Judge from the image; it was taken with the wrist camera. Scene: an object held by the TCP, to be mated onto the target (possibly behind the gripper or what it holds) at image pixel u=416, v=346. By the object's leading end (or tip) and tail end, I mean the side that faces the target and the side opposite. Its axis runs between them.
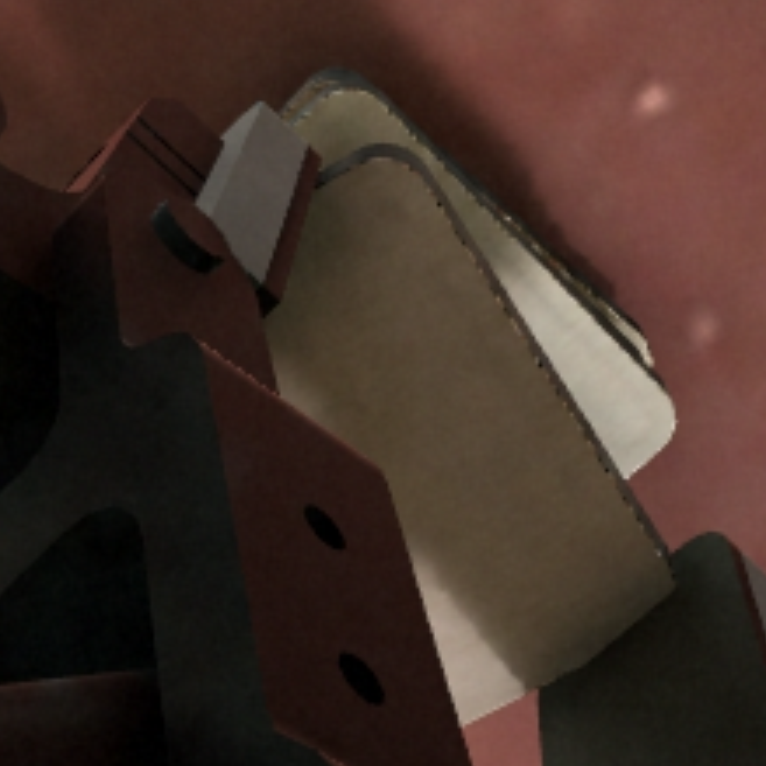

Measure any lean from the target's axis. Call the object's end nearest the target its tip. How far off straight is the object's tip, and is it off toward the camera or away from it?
3°, toward the camera
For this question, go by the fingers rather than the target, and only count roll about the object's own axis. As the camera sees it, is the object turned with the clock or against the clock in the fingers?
with
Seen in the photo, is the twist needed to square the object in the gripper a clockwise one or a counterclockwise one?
It's a counterclockwise twist.
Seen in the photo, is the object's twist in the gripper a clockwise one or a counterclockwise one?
It's a clockwise twist.
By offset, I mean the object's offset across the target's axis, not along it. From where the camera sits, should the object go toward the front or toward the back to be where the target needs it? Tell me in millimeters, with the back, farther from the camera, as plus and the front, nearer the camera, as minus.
-1 mm
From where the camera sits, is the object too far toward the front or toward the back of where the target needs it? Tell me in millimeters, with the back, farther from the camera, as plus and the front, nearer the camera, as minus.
+1 mm
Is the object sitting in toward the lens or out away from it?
out
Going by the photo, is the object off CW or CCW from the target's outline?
It's off 13° CW.
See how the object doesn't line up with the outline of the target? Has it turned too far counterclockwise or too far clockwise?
clockwise
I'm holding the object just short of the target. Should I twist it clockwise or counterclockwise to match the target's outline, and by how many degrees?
Counterclockwise, 13 degrees.
